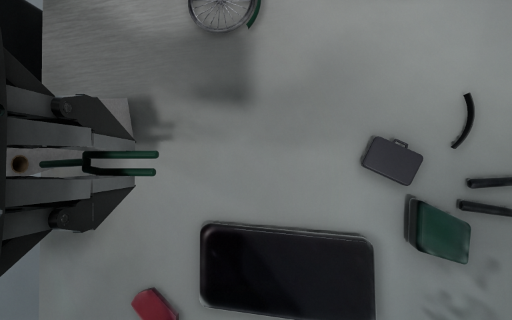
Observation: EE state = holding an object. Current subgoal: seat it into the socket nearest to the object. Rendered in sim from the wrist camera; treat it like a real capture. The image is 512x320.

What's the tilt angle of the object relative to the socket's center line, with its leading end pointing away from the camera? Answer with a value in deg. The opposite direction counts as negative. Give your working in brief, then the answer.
Leading end at (41, 164)
50 mm back along its center line: (116, 163)
If it were straight, that would be at (117, 163)
The difference has a component of 1.1 px closer to the camera
At about 1.16 px/mm, that's 1.1 / 1.16 = 0.9 mm
Its back end leans asin(0.9 / 50) = 1° that way, so its leading end points farther from the camera
Answer: 1
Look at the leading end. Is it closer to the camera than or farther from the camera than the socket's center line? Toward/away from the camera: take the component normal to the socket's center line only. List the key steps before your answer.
Leading end at (41, 164), socket at (20, 164)
Gap along the axis ≈ 13.1 mm
Pushed straight in, it lands at (22, 164)
Its miss has a component of 2.6 px farther from the camera
Scale that way ≈ 1.7 px/mm
Offset = 2.6 / 1.7 = 1.5 mm
Answer: Farther
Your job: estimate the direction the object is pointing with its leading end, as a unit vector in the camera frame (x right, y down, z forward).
[-0.99, 0.01, 0.16]
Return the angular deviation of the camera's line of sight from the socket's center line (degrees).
40°
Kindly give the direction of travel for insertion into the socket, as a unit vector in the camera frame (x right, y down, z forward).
[-0.99, 0.01, 0.14]
